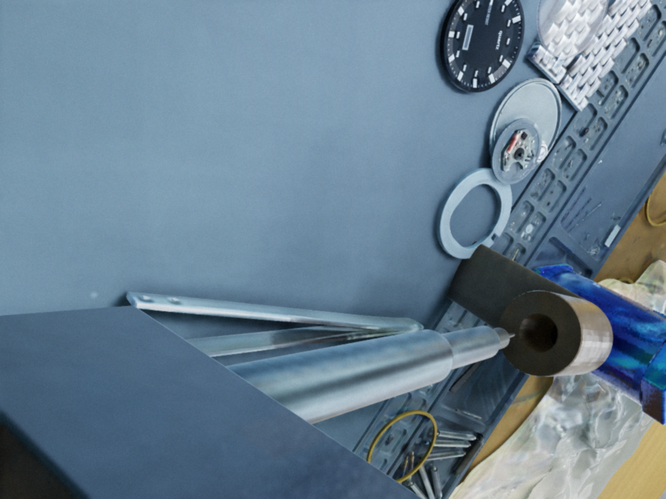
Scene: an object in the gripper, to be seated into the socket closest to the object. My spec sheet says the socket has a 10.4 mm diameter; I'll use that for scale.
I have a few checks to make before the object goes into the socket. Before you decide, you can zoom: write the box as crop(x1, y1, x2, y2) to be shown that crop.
crop(460, 260, 610, 410)
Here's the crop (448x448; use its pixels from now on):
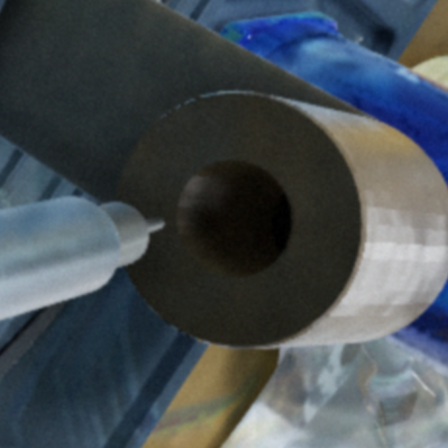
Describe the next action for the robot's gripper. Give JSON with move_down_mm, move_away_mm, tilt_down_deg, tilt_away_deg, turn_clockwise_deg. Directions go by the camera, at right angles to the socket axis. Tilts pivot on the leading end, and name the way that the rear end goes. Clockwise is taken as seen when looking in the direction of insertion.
{"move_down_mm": -0.9, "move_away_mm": -3.9, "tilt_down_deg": -7, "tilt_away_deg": 2, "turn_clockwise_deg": 0}
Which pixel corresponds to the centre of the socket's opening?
[233, 218]
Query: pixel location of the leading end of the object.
[159, 223]
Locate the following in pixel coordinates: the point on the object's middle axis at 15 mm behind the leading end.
[91, 240]
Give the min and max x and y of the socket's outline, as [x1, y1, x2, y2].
[176, 159, 291, 277]
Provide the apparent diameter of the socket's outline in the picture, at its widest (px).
118 px
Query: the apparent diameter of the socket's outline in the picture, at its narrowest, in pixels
113 px
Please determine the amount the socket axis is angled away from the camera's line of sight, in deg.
20°
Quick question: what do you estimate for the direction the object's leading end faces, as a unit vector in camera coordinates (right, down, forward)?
[0.59, 0.01, 0.81]
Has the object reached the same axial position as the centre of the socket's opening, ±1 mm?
No
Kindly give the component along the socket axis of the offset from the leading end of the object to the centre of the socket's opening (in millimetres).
7 mm
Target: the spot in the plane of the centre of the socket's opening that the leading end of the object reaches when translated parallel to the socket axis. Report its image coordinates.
[190, 225]
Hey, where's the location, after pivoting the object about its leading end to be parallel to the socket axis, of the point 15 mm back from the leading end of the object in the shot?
[86, 217]
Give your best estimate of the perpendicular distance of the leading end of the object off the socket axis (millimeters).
4 mm
